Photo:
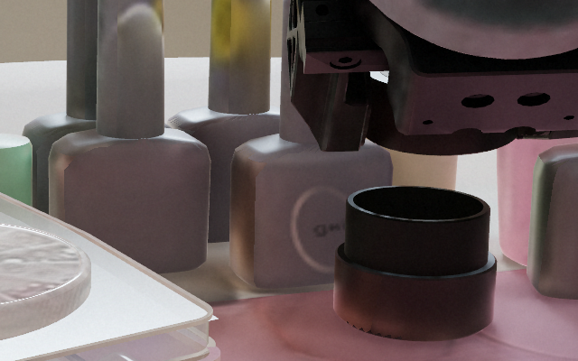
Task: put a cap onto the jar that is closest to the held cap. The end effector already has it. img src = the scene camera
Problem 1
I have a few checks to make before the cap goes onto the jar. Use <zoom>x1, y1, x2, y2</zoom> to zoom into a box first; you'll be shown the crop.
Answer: <zoom>280, 0, 560, 280</zoom>
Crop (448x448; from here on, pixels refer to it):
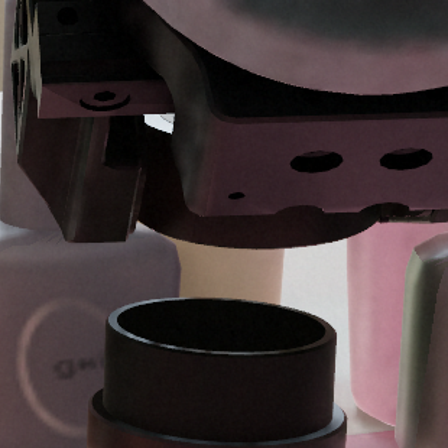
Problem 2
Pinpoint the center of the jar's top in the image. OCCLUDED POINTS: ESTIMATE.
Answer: (221, 324)
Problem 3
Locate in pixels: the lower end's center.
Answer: (255, 210)
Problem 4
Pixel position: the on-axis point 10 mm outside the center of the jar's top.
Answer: (225, 255)
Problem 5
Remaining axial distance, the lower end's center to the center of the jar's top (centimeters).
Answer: 1.2 cm
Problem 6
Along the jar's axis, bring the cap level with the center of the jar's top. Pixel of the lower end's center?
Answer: (250, 291)
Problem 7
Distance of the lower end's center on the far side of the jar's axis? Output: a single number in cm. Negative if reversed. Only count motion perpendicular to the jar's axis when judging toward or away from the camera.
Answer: 2.1
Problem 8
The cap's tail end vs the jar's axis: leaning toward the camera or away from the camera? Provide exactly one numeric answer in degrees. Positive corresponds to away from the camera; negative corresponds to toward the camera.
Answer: -6
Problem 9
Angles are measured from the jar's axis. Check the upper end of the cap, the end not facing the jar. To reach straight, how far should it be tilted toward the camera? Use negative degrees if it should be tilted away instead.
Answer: -6°
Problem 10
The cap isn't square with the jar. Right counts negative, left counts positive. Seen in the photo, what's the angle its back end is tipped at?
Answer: 3°
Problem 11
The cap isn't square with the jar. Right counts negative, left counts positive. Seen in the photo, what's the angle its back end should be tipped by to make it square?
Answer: -3°
